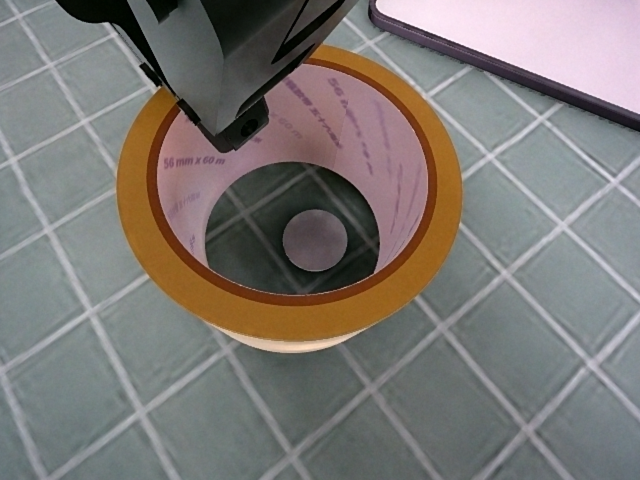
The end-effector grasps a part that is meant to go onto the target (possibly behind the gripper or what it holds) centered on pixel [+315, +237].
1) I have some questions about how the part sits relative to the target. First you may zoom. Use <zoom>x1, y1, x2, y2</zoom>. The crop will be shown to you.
<zoom>130, 70, 450, 390</zoom>
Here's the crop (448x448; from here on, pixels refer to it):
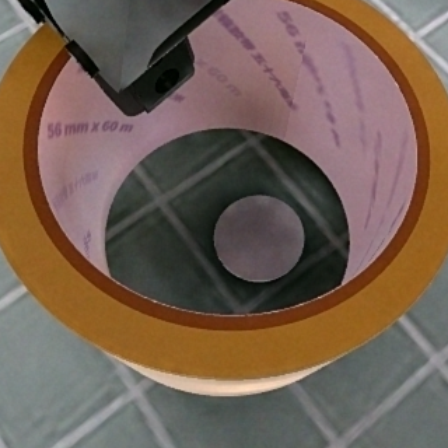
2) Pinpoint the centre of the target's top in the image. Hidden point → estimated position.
(259, 234)
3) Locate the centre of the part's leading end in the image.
(230, 232)
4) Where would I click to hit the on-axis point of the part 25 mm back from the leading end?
(231, 195)
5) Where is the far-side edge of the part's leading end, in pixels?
(218, 102)
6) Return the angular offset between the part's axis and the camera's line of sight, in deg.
22
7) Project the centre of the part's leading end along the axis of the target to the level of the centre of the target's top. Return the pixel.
(231, 237)
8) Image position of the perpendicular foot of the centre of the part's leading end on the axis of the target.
(259, 228)
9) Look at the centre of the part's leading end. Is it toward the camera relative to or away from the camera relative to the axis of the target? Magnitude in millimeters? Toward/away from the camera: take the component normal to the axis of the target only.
0.1 mm toward
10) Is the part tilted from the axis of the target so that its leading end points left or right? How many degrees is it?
5° left
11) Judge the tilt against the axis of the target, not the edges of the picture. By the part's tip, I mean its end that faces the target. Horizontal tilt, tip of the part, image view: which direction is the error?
Left
